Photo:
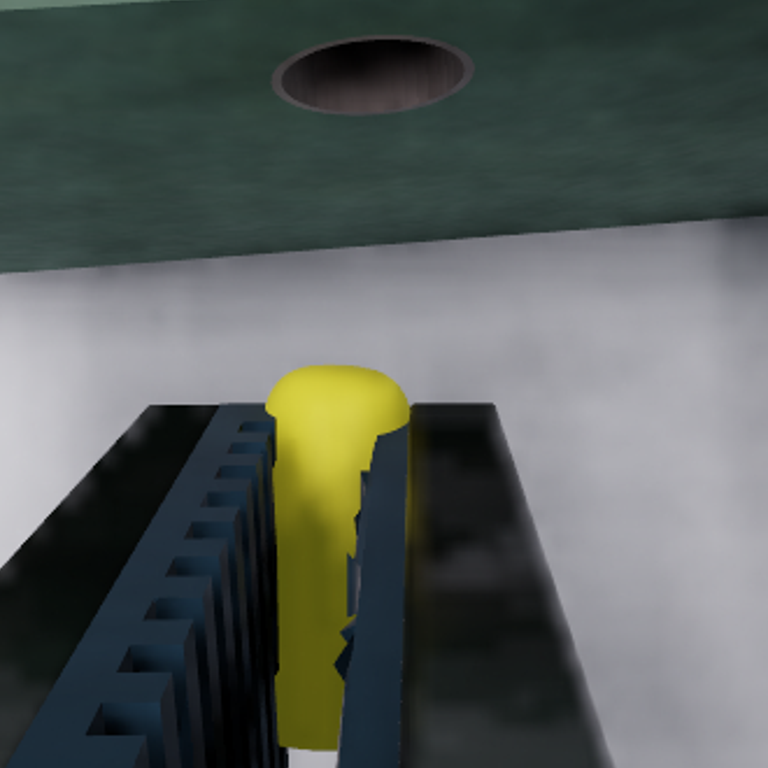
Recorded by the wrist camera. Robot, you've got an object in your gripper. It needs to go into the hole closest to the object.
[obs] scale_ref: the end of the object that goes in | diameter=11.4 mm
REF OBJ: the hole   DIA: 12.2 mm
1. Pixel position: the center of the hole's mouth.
(373, 78)
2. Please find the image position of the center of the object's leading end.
(340, 366)
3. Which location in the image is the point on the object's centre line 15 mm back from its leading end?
(331, 585)
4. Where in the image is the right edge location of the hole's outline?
(464, 72)
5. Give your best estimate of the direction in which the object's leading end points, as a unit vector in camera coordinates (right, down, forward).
[0.06, -0.98, -0.18]
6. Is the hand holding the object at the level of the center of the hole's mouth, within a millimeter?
no
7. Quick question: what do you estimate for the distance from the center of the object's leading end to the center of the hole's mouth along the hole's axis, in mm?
19.1
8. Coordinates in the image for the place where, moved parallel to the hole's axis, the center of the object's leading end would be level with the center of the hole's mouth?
(314, 79)
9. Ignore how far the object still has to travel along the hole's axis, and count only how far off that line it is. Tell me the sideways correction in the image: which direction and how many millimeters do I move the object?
Right, 3.9 mm
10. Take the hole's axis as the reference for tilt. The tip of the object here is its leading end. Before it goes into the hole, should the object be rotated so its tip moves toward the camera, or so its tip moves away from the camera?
It should be rotated so its tip moves away from the camera.
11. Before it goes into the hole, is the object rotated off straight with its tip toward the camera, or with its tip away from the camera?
It's rotated with its tip toward the camera.
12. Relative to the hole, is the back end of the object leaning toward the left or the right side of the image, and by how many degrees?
Toward the left side, 8 degrees
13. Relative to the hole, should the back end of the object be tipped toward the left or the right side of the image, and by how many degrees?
Toward the right side, 8 degrees
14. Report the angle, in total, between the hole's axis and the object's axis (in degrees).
14
